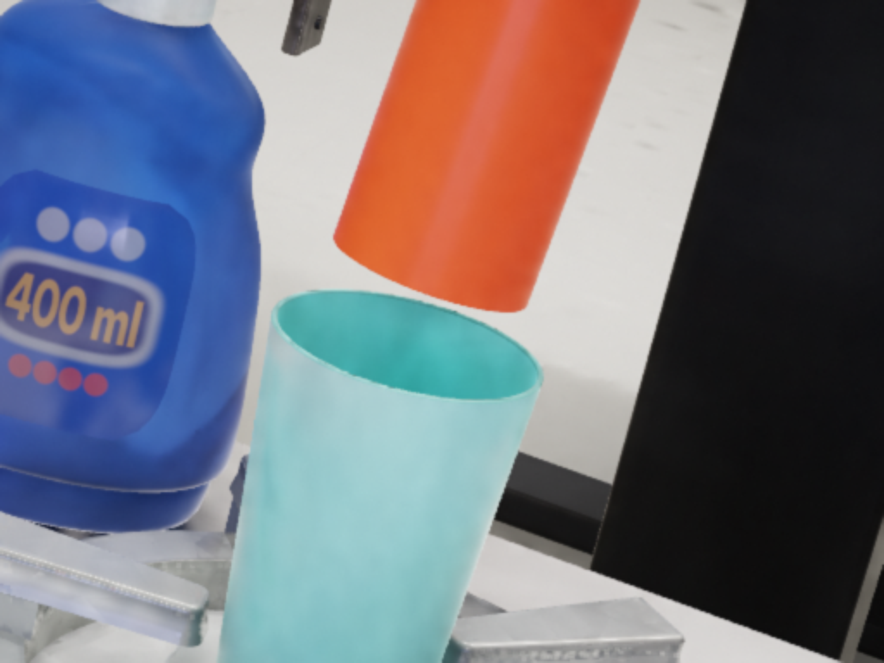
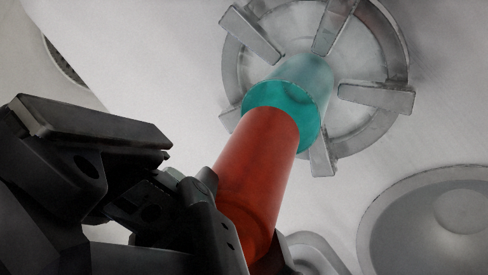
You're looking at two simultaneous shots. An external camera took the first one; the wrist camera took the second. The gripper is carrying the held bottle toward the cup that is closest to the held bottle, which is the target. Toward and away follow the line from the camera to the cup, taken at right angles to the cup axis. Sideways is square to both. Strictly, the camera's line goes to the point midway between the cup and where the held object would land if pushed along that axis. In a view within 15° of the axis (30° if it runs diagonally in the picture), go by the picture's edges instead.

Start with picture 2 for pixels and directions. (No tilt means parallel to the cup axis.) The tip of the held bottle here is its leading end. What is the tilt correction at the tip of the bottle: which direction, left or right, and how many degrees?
Right, 6°
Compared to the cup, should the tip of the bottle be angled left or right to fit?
Right.
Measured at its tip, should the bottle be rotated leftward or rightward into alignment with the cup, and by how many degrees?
Rightward, 6°
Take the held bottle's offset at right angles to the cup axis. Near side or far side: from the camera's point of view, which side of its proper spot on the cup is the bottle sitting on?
Far side
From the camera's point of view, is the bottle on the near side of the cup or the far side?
The far side.
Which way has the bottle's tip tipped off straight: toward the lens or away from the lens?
Away from the lens, by 4°.
